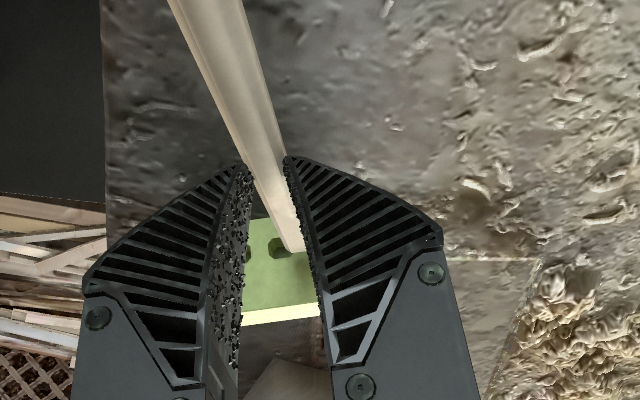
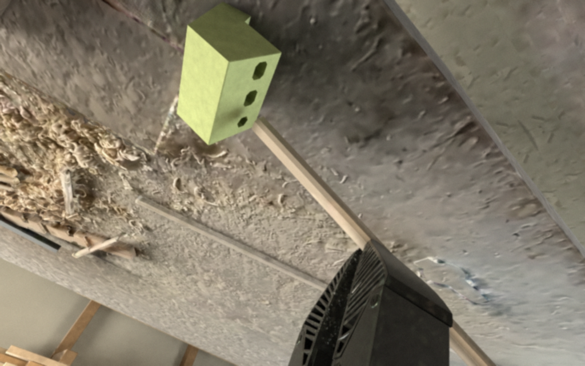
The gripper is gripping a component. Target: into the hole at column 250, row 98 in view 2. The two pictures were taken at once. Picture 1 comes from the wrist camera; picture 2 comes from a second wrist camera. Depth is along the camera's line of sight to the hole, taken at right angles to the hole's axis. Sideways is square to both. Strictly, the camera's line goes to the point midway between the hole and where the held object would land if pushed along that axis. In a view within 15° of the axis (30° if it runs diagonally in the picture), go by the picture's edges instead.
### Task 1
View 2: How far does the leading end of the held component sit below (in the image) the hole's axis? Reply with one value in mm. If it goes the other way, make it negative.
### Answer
8.2

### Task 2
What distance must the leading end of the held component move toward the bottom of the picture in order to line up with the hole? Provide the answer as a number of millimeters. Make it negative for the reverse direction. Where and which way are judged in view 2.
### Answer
-8.2
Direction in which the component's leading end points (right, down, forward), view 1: [0.05, 0.28, 0.96]
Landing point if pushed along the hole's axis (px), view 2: [243, 110]
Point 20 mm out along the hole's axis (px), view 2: [273, 119]
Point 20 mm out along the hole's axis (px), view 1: [274, 234]
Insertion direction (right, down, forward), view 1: [0.08, 0.35, 0.93]

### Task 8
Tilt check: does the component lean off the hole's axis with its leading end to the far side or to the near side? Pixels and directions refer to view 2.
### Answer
Far side
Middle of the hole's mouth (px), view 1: [281, 247]
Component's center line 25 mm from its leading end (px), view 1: [292, 227]
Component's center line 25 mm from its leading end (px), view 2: [284, 151]
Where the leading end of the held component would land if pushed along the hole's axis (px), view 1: [301, 250]
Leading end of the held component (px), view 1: [297, 242]
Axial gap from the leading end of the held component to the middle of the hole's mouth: 13.1 mm

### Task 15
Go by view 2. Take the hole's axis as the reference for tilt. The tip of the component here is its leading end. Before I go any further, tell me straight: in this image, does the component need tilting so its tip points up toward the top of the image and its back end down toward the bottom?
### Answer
No

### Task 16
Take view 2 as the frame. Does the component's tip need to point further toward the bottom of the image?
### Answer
Yes
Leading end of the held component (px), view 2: [258, 123]

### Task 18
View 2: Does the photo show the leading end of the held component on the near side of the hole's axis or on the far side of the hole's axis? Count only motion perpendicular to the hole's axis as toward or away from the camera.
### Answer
Far side

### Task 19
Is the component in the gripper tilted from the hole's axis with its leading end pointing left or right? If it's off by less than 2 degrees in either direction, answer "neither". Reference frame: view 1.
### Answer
neither

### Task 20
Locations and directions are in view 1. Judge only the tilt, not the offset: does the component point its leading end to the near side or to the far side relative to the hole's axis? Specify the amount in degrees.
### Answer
5 degrees to the far side

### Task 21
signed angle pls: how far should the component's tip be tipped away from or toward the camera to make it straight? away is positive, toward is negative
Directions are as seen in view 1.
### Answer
-5°

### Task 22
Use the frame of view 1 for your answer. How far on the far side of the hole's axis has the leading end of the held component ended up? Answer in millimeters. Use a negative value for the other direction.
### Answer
-5.0

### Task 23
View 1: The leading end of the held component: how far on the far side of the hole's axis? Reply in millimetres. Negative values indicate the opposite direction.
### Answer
-5.0
